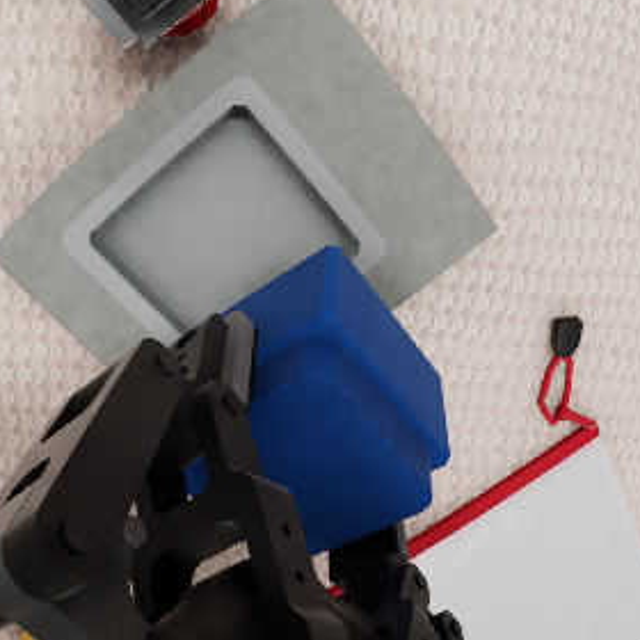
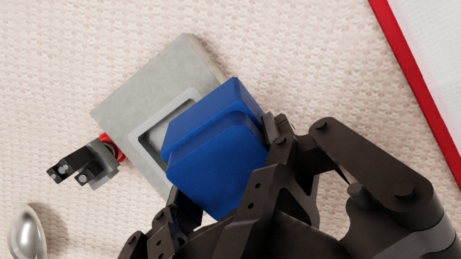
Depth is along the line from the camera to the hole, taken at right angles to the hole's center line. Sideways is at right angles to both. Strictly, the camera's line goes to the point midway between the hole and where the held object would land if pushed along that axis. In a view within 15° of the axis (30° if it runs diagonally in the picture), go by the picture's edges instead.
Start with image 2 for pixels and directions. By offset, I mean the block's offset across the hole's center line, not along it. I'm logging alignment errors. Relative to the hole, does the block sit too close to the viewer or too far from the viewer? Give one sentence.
It sits too close to the viewer.
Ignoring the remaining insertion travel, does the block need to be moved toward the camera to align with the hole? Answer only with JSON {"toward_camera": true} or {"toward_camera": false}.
{"toward_camera": false}
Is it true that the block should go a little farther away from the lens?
Yes
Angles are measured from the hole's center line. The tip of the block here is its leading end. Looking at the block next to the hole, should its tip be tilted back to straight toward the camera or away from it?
Its tip should be tilted back away from the camera.
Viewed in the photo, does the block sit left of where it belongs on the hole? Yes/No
No
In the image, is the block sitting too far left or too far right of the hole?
Right
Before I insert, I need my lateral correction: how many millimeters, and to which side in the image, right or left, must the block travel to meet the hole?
18.4 mm, left
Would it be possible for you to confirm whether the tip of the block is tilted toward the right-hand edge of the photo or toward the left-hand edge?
It is tilted toward the left-hand edge.
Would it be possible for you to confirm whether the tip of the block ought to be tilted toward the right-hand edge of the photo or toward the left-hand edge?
It ought to be tilted toward the right-hand edge.
